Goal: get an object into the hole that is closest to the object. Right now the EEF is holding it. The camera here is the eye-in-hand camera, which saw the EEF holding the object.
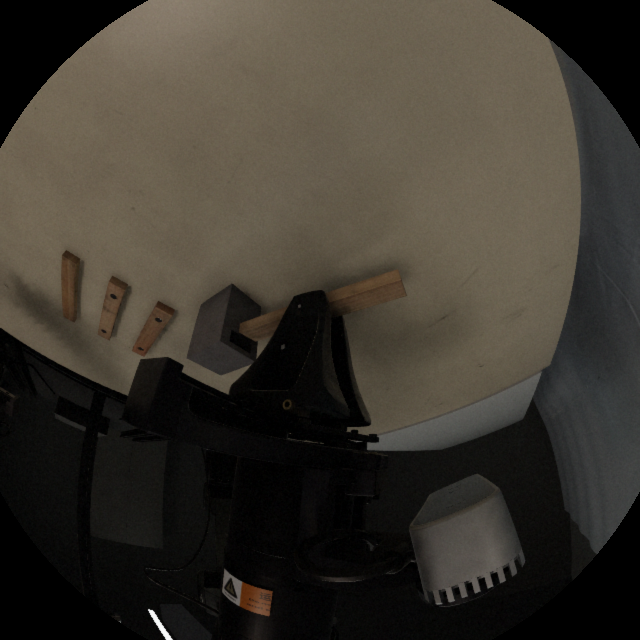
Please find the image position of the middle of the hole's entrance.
(241, 341)

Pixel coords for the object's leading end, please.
(247, 332)

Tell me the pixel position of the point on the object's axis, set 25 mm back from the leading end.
(276, 323)

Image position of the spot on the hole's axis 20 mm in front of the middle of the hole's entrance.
(262, 332)

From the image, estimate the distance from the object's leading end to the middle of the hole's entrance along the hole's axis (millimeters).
2

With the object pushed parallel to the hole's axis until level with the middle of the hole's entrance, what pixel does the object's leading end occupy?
(246, 333)

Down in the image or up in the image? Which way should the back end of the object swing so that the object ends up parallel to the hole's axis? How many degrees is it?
5.6 degrees up

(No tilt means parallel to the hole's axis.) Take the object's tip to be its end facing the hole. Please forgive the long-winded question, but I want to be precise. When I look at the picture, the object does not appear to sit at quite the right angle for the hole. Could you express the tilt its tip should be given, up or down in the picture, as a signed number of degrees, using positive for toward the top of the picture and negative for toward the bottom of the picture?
-5.6°

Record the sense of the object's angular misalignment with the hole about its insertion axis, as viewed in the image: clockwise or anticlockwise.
anticlockwise

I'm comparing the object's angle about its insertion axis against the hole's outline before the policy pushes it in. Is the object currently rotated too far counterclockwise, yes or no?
Yes.

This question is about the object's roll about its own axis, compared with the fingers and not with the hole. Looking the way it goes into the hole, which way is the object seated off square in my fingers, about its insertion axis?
Counterclockwise

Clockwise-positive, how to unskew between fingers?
+6.5°

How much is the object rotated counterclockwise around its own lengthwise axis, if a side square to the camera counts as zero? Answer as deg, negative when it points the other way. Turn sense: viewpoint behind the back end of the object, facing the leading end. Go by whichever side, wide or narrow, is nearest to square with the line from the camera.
-34.2

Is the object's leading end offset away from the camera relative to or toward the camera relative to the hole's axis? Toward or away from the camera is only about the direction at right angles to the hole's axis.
Away

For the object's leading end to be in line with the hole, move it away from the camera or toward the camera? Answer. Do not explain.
Toward

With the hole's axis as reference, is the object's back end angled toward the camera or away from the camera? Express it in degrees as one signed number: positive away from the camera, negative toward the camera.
0.7

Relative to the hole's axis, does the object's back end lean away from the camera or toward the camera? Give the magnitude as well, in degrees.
0.7 degrees away
